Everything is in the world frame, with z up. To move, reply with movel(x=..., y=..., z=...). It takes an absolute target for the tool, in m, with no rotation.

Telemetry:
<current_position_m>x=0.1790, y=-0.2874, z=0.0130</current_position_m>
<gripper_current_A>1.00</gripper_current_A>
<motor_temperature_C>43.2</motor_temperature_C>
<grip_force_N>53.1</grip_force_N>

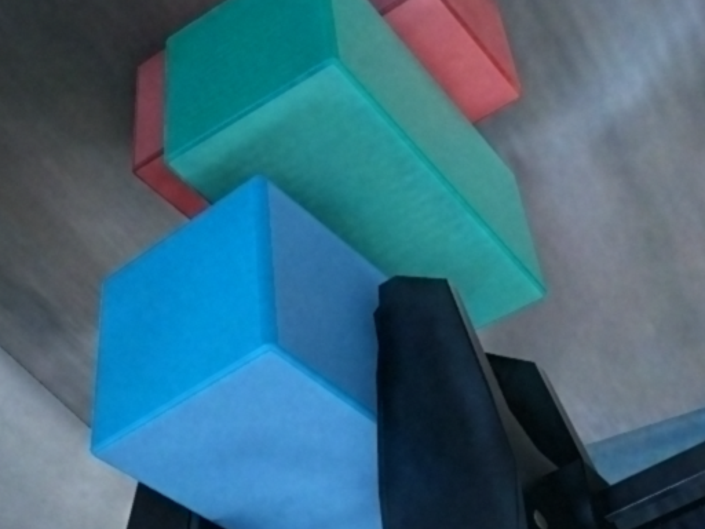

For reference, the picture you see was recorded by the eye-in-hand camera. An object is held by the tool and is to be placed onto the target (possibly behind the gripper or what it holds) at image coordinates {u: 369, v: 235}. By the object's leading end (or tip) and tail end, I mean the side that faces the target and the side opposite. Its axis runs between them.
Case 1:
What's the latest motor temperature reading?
43.2 C
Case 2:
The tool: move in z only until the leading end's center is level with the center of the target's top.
movel(x=0.1790, y=-0.2874, z=-0.0035)
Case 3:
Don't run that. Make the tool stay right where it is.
movel(x=0.1790, y=-0.2874, z=0.0130)
